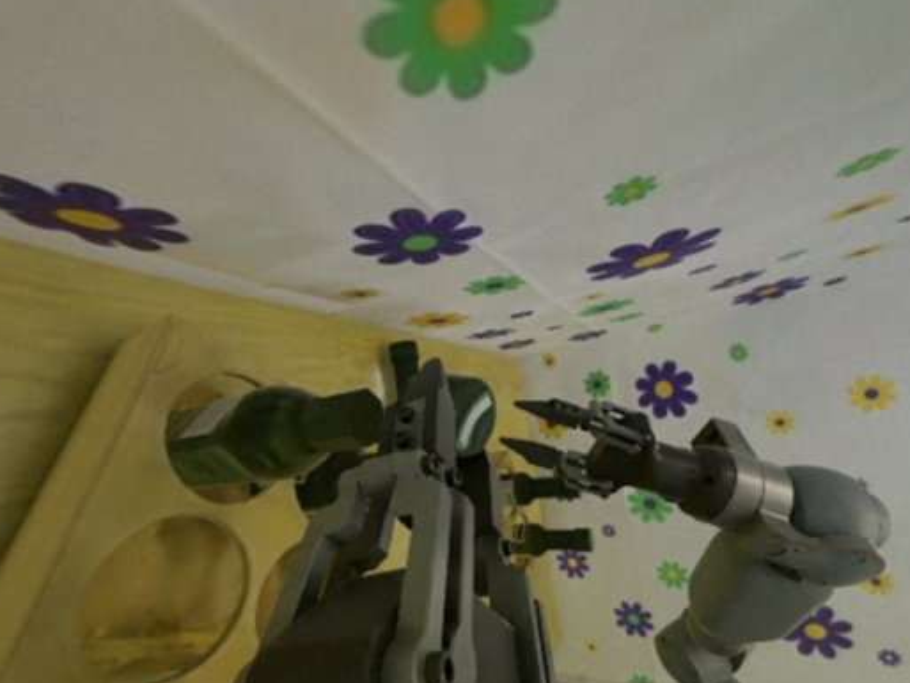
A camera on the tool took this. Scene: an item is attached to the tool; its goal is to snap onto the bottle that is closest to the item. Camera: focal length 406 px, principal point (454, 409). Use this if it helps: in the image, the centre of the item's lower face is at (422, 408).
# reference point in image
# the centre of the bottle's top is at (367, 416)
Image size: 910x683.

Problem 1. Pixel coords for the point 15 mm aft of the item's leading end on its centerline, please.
(448, 412)

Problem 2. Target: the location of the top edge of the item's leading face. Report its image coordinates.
(421, 371)

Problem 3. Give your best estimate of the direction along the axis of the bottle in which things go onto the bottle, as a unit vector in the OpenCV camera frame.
[-0.87, 0.14, 0.46]

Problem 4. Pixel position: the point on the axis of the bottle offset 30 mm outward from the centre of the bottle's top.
(425, 406)

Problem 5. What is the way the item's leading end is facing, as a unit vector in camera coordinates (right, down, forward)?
[-0.75, -0.13, 0.65]

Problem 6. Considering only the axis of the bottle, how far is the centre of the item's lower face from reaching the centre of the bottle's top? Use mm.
22 mm

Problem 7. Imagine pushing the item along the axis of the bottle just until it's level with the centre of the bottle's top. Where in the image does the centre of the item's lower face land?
(380, 415)

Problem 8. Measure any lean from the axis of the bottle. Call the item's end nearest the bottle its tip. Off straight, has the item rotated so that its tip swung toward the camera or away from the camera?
Away from the camera

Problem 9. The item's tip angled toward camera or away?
away

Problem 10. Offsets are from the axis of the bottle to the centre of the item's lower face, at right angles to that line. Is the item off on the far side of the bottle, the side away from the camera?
Yes

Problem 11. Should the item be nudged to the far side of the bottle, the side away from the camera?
No

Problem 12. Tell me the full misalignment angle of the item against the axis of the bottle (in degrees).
20
